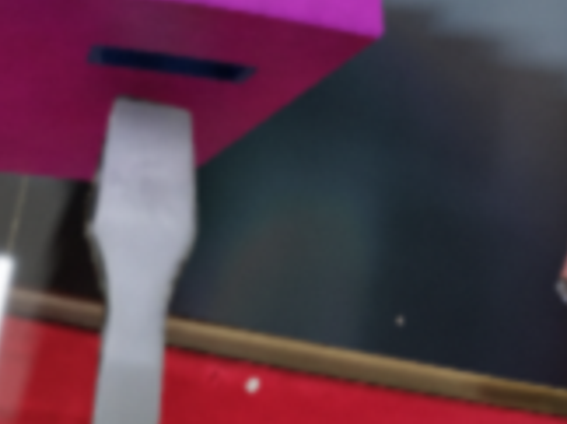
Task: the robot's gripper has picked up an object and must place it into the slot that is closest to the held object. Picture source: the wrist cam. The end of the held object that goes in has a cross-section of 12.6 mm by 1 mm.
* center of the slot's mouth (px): (171, 64)
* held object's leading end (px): (152, 97)
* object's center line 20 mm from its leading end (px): (141, 253)
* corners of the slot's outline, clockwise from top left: (104, 46), (247, 66), (232, 81), (97, 63)
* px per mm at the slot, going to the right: 8.3
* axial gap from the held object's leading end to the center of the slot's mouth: 2.3 mm
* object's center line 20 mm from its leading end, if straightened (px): (141, 254)
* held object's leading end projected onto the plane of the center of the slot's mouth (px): (153, 80)
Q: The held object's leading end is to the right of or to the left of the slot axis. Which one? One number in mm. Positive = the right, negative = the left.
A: -2.2
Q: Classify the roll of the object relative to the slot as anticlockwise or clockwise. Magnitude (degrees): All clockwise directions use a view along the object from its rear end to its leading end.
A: anticlockwise, 1.6°
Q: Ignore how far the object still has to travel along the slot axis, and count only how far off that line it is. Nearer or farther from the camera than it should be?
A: farther
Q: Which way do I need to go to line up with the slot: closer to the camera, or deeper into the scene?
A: Closer to the camera.
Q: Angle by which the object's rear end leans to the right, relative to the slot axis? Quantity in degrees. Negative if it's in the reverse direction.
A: +0.1
